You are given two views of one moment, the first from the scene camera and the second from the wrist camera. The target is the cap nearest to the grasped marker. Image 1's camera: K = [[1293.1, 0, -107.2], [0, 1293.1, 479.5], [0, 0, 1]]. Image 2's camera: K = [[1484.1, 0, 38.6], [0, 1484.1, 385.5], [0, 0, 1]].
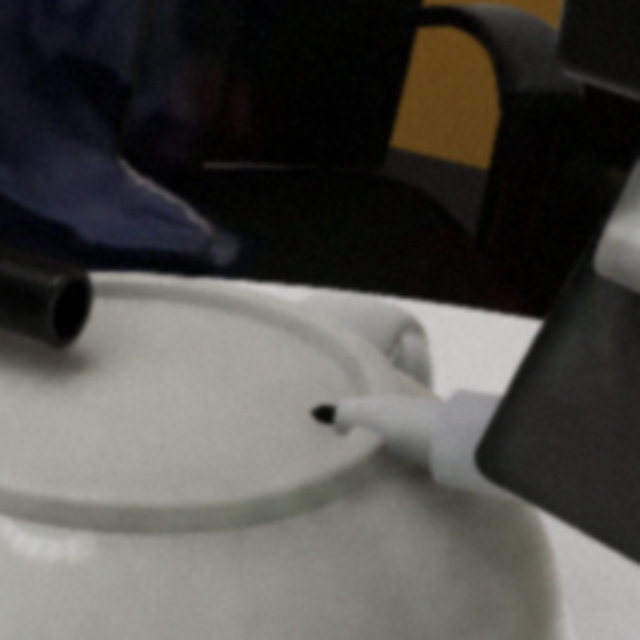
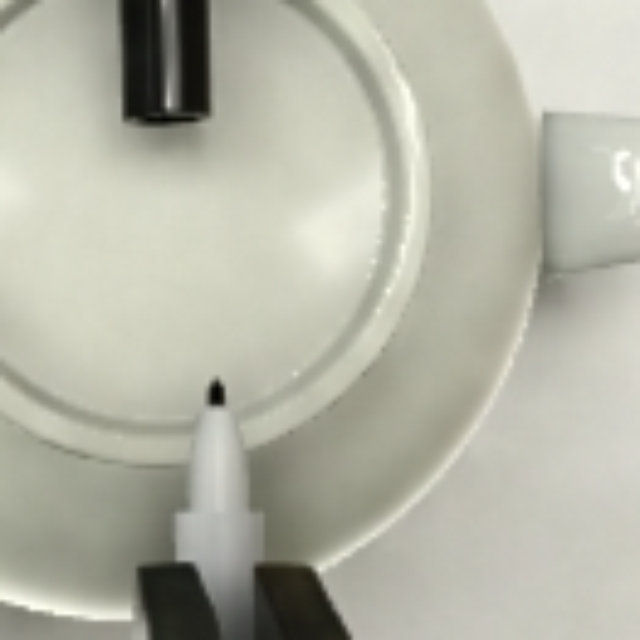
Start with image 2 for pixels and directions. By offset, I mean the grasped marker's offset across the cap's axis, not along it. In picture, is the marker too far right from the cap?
Yes

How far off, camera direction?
7.4 mm too far from the camera.

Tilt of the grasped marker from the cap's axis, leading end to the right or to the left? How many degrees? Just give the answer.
right, 1°

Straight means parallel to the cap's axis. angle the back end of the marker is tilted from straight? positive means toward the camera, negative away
+8°

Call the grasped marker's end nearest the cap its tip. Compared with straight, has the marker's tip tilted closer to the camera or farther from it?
Farther from the camera.
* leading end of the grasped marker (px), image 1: [308, 411]
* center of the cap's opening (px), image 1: [70, 309]
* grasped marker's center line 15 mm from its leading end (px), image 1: [441, 435]
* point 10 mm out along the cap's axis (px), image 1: [141, 329]
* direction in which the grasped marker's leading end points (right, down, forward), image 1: [-0.71, -0.20, 0.67]
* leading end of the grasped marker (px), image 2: [215, 374]
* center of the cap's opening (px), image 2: [167, 120]
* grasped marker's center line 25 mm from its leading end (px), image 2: [219, 589]
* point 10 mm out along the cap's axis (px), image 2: [170, 210]
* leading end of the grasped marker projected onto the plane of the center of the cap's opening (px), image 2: [208, 126]
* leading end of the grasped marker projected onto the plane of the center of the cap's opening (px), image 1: [93, 345]

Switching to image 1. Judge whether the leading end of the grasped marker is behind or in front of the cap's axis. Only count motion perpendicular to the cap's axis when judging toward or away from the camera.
behind

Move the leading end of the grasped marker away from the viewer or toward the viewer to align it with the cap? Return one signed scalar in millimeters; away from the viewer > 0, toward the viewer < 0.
-8.0

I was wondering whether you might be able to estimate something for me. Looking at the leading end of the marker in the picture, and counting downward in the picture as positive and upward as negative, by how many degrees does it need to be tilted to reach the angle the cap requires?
-6°

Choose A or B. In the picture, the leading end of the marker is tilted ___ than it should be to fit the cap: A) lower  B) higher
A
